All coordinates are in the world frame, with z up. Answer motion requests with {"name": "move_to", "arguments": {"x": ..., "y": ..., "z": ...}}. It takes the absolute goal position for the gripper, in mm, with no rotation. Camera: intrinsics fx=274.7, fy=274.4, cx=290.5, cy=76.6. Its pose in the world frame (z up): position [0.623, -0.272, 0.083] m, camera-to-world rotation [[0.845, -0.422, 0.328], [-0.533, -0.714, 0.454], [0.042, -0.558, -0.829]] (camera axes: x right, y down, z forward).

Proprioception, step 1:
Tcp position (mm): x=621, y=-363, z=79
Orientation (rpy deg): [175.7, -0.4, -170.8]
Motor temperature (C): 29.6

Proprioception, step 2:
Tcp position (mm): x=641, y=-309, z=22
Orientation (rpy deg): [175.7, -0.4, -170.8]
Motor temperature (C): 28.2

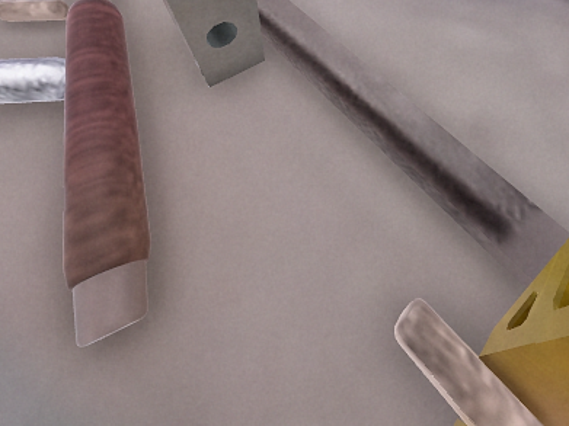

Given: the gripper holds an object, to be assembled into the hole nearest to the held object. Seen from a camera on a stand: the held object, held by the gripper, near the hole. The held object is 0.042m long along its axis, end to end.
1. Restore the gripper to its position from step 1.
{"name": "move_to", "arguments": {"x": 621, "y": -363, "z": 79}}

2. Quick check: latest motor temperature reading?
28.2 C

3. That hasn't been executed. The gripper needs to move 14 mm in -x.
{"name": "move_to", "arguments": {"x": 627, "y": -309, "z": 22}}
